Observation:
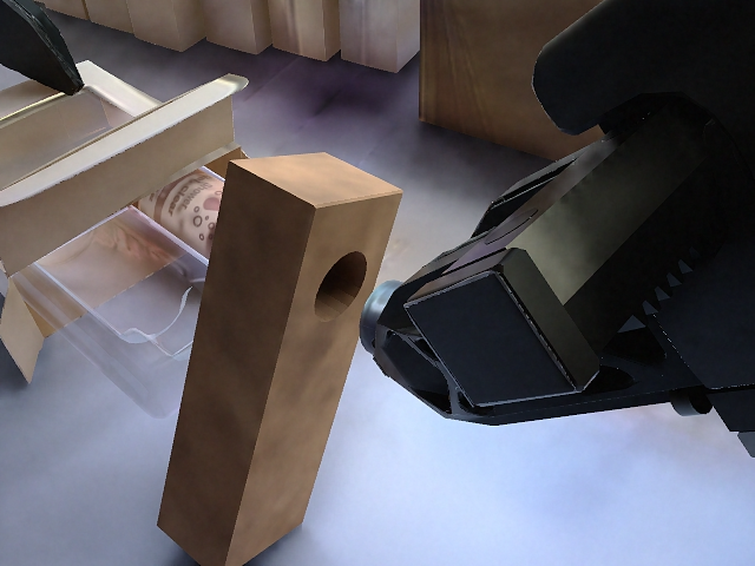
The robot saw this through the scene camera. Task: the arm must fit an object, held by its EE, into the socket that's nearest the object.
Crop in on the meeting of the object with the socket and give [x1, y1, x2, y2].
[280, 220, 430, 370]
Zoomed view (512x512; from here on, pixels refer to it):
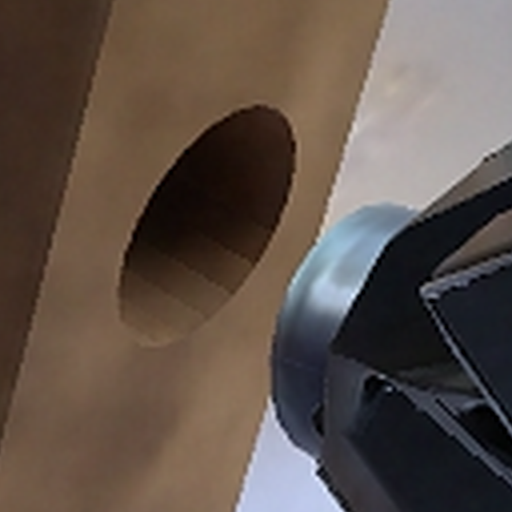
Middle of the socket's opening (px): (209, 226)
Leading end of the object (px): (358, 330)
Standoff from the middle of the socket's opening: 12.1 mm
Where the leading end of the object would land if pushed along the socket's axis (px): (216, 246)
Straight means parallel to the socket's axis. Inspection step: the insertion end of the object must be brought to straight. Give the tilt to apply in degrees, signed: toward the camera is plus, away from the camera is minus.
13.1°
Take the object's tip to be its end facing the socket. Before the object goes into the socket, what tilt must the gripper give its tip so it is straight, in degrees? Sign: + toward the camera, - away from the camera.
+13.1°
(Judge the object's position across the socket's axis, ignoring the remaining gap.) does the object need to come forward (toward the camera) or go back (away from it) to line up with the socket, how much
forward, 2.2 mm
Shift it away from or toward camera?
Toward
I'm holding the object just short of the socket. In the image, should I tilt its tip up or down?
Up
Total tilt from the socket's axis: 16.8 degrees
